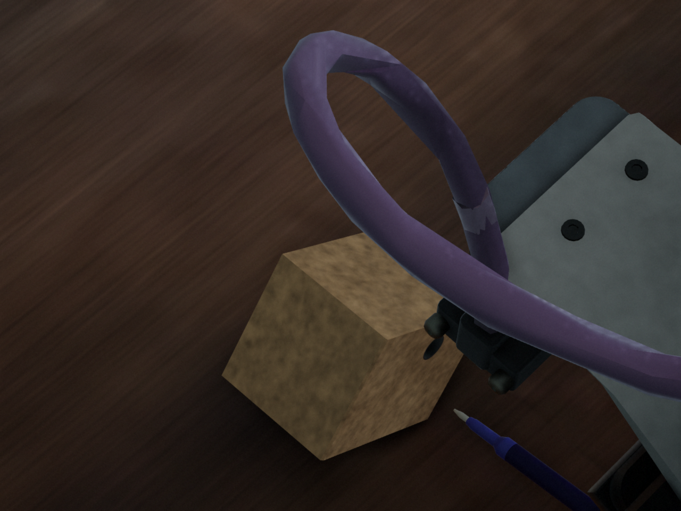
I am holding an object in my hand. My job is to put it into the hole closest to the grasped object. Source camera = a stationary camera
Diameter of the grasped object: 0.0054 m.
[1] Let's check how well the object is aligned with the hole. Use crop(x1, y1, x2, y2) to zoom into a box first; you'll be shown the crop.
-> crop(320, 271, 560, 511)
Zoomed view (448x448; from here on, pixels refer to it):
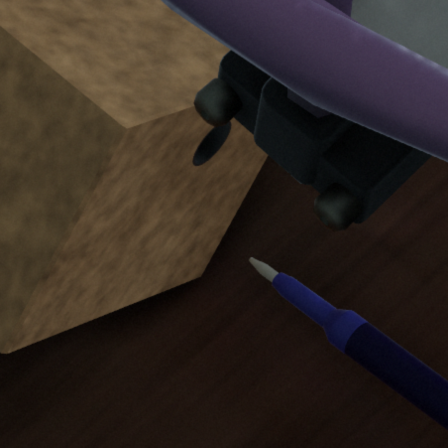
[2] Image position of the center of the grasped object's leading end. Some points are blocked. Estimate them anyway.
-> (250, 259)
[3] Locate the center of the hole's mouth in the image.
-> (212, 143)
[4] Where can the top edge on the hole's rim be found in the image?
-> (228, 123)
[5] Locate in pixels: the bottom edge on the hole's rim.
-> (195, 163)
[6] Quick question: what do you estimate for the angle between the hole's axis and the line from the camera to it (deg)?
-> 70.4 deg
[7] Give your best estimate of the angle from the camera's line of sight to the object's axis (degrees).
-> 65.1 deg
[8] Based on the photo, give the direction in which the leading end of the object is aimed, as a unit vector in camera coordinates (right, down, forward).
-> [-0.71, -0.51, 0.49]
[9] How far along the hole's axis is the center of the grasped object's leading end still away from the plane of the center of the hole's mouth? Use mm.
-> 16 mm
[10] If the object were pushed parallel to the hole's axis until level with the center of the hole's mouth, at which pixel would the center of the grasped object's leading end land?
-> (167, 191)
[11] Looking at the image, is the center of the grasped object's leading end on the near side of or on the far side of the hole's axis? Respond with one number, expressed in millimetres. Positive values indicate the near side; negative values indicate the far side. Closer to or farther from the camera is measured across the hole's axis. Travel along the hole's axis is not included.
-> 2
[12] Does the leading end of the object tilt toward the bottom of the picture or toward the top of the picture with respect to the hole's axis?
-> down
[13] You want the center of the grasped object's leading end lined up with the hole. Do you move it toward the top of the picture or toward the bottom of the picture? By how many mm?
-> up, 9 mm
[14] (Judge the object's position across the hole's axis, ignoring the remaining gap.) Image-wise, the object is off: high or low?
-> Low
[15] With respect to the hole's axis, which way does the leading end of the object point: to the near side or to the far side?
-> far side
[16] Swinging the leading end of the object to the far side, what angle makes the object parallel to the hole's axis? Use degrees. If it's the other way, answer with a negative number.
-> -6.7
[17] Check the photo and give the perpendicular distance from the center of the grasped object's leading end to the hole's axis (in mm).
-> 9 mm
